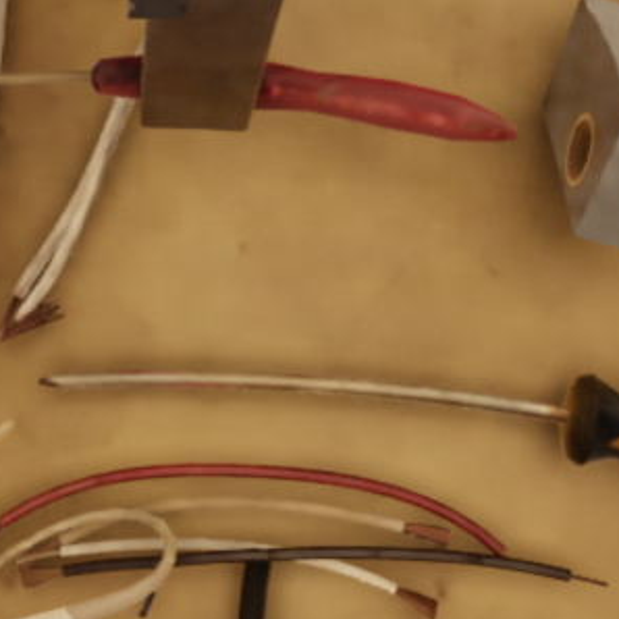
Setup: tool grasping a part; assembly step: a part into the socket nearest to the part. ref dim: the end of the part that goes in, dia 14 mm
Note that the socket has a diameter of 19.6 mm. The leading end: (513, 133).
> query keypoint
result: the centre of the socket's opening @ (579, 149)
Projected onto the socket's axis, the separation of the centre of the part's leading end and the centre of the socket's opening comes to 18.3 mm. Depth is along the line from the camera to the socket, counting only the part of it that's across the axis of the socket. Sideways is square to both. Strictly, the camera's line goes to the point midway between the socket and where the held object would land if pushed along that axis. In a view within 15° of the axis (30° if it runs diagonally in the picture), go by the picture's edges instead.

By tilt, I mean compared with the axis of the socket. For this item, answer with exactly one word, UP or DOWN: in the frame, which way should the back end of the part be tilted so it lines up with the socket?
DOWN
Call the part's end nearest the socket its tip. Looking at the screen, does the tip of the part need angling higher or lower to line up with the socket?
Higher
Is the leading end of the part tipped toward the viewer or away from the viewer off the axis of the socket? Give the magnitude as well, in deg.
away, 10 degrees
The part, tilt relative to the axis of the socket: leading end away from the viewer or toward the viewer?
away
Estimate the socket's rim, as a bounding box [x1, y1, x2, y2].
[567, 118, 591, 180]
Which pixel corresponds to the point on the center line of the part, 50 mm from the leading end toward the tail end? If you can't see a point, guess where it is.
(330, 94)
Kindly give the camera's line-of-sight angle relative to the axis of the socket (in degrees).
74 degrees
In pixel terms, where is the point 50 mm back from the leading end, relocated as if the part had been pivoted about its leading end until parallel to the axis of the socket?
(325, 104)
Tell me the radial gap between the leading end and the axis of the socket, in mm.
0 mm
